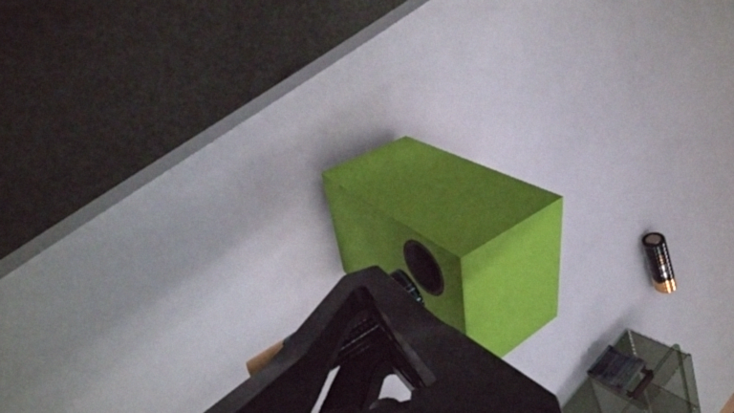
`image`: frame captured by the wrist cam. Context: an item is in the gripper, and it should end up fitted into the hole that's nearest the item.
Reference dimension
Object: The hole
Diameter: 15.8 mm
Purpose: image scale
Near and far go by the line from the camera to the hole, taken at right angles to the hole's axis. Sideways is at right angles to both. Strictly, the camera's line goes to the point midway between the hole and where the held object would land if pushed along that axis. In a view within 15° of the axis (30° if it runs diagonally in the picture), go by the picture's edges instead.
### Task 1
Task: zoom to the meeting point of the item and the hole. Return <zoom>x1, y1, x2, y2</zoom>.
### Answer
<zoom>330, 190, 490, 350</zoom>
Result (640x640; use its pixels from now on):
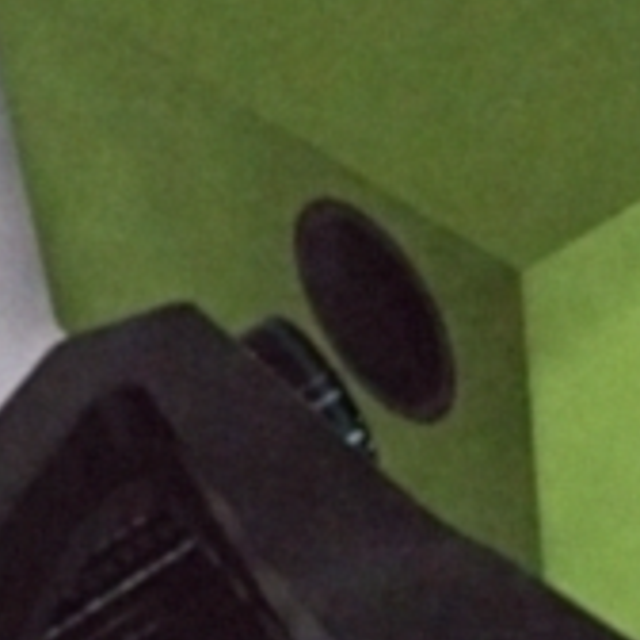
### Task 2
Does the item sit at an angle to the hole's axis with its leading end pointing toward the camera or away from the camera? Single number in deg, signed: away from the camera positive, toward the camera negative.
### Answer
-11
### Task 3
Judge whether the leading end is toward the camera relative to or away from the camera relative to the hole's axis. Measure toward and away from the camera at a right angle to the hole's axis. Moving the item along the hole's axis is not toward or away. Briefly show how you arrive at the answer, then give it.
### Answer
Leading end at (327, 393), hole at (371, 311)
Gap along the axis ≈ 8.2 mm
Pushed straight in, it lands at (414, 341)
Its miss has a component of 21.6 px toward the camera
Scale that way ≈ 6.23 px/mm
Offset = 21.6 / 6.23 = 3.5 mm
So: toward
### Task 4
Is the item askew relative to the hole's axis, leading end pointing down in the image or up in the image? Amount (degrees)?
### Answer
up, 1°
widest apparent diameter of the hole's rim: 214 px
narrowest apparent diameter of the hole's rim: 96 px
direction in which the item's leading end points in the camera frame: [0.84, -0.48, 0.24]
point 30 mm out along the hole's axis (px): (36, 510)
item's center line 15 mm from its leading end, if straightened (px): (157, 497)
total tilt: 11°
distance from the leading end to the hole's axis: 4.9 mm
